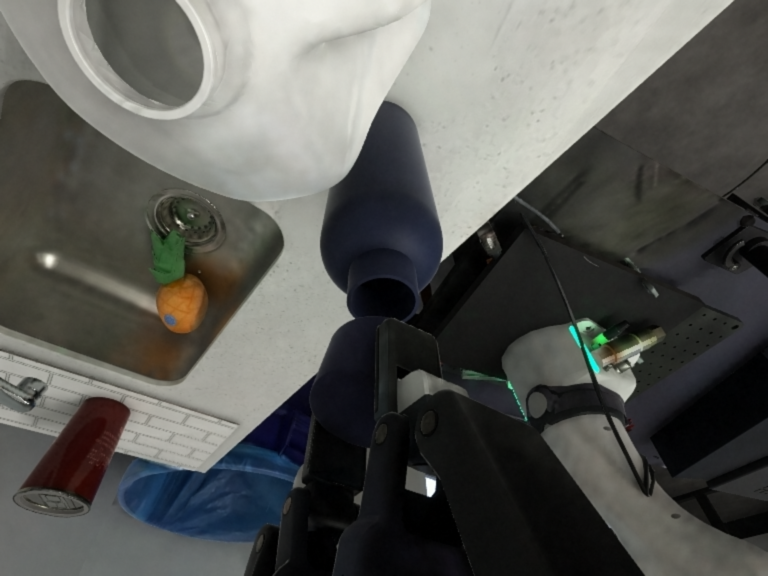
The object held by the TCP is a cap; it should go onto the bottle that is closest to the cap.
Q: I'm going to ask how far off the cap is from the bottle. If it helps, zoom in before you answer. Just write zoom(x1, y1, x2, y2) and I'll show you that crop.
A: zoom(170, 130, 510, 470)
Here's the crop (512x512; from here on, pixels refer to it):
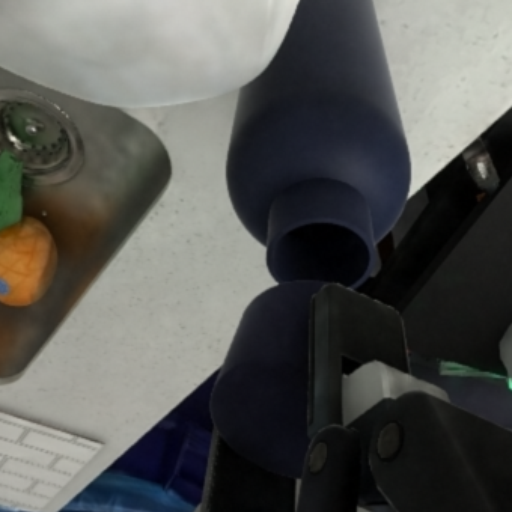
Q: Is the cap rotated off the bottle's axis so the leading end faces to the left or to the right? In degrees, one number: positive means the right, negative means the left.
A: 10
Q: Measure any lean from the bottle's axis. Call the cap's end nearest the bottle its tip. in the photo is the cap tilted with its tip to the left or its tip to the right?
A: right
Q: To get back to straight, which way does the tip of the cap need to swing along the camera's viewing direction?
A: Toward the camera
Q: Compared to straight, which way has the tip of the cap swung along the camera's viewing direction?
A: Away from the camera
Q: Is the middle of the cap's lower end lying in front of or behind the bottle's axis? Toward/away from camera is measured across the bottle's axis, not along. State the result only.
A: in front
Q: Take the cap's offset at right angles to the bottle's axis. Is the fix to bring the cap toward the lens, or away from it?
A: Away from the lens, 11 mm.
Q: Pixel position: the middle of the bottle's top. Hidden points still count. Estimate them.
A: [321, 260]
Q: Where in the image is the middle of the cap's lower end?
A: [318, 341]
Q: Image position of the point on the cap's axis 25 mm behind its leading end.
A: [301, 417]
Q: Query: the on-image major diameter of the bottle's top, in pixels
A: 109 px
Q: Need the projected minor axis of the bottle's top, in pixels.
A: 79 px
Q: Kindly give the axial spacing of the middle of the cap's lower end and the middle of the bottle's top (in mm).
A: 42 mm
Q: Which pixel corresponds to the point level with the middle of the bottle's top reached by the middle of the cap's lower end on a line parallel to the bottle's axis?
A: [316, 236]
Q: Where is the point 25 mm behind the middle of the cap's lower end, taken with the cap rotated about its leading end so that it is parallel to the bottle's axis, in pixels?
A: [320, 426]
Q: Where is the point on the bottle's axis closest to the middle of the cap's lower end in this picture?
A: [323, 365]
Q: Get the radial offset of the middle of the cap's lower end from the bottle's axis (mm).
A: 11 mm
